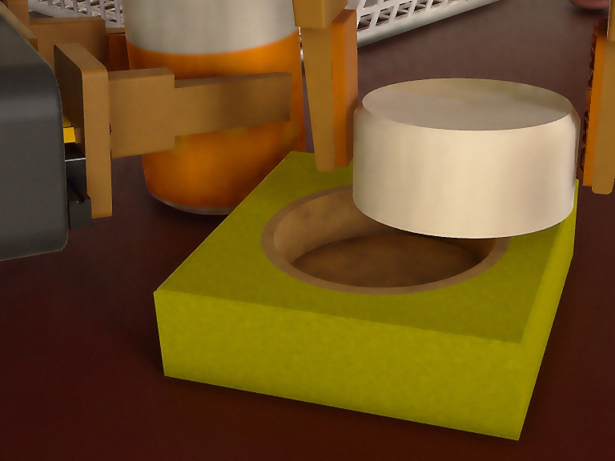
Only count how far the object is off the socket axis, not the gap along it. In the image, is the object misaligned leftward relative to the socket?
No

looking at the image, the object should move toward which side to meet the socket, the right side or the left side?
the left side

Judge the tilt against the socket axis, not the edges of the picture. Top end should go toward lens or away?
toward

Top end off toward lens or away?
away

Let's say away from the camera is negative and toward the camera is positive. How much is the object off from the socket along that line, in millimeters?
-4 mm

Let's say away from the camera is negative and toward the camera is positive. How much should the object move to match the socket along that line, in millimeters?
+4 mm

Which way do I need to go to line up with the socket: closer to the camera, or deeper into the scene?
Closer to the camera.

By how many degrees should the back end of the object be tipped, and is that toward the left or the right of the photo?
2°, toward the left.
